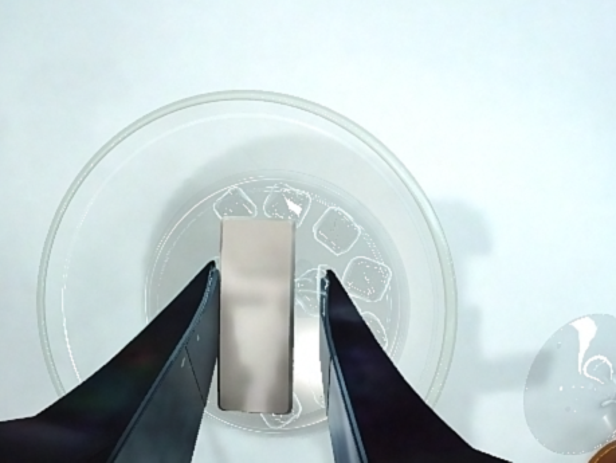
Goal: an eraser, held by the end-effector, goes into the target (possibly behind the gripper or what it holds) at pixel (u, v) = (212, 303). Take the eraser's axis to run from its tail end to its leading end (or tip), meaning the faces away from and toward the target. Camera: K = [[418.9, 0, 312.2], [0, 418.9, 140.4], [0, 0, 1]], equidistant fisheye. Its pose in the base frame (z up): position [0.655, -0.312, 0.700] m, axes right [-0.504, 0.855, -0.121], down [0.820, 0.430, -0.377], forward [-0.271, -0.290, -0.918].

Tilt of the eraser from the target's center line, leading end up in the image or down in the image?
Up

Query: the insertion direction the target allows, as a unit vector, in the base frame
[0.00, 0.00, -1.00]

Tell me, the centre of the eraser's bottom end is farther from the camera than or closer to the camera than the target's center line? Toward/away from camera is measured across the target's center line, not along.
Closer

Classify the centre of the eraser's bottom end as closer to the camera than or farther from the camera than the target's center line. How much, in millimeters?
Closer, 19 mm

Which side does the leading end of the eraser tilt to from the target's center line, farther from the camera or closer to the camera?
Farther

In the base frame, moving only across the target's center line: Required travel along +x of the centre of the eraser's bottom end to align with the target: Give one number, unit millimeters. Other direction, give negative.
8

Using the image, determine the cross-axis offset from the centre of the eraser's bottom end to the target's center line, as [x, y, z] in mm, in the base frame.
[8.0, -18.0, 0.0]

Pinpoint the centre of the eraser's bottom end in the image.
(258, 313)

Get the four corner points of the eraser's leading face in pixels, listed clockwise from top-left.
(227, 218), (296, 221), (292, 403), (223, 399)

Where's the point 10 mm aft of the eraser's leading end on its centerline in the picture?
(254, 319)

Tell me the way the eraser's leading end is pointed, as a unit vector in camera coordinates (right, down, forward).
[-0.02, 0.27, 0.96]

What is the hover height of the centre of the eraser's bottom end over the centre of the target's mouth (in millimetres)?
17 mm

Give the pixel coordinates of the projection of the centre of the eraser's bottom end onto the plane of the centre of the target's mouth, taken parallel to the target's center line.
(272, 312)

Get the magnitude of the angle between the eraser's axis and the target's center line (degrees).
11 degrees

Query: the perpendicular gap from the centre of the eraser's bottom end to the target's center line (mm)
20 mm
